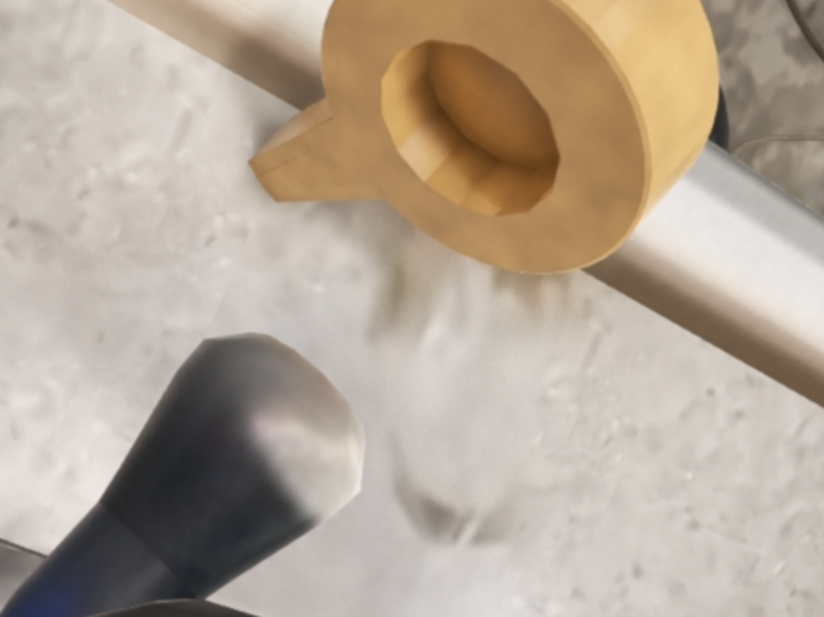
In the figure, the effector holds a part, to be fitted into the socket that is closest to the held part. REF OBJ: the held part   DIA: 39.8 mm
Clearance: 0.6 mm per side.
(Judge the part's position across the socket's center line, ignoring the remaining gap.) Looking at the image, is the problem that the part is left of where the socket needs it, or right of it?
It's right of it.
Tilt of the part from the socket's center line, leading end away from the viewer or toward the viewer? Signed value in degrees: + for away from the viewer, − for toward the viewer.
-2
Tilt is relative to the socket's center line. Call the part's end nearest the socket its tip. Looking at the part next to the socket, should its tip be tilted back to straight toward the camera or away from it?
Its tip should be tilted back away from the camera.
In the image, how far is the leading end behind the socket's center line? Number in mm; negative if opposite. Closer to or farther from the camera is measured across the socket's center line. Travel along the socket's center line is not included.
-4.9
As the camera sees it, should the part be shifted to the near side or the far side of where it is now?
the far side
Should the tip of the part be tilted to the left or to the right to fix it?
The tip should be tilted to the left.
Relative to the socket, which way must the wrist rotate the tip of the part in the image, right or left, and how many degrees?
Left, 2 degrees
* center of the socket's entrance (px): (464, 134)
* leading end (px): (304, 390)
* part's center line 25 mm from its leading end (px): (209, 486)
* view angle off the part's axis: 73°
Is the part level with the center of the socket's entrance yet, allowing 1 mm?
no
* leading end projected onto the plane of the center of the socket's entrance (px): (517, 159)
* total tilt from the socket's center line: 2°
